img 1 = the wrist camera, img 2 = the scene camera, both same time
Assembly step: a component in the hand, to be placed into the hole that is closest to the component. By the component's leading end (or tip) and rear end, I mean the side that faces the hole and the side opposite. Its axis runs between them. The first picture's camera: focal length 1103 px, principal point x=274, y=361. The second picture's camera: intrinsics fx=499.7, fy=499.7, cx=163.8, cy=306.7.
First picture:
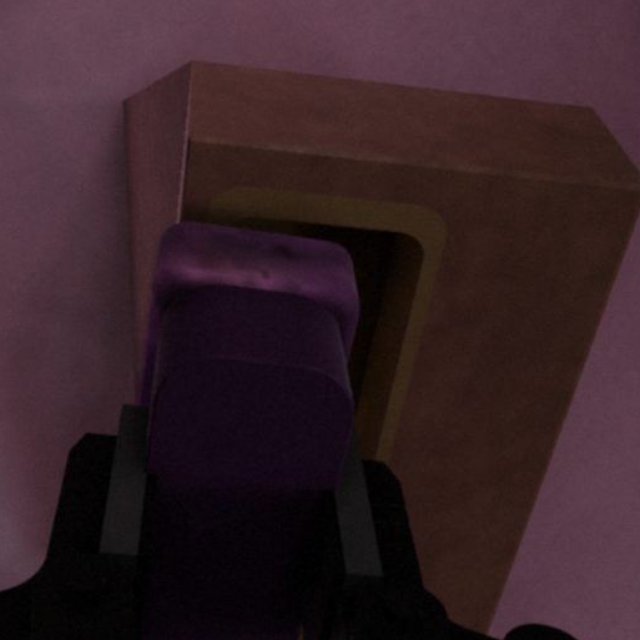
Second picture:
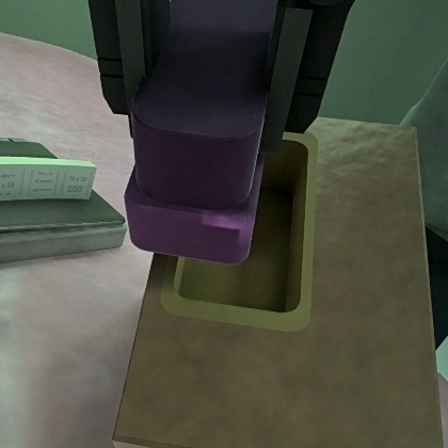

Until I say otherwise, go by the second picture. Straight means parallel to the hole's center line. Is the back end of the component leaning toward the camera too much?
No

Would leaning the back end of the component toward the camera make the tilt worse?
No

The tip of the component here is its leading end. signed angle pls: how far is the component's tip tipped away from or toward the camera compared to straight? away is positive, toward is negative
-3°

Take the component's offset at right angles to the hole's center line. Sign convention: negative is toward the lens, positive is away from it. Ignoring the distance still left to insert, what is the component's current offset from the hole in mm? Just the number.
3.9

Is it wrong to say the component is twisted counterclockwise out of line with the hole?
Yes

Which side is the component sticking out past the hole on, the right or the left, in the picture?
left

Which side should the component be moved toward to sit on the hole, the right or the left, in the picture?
right
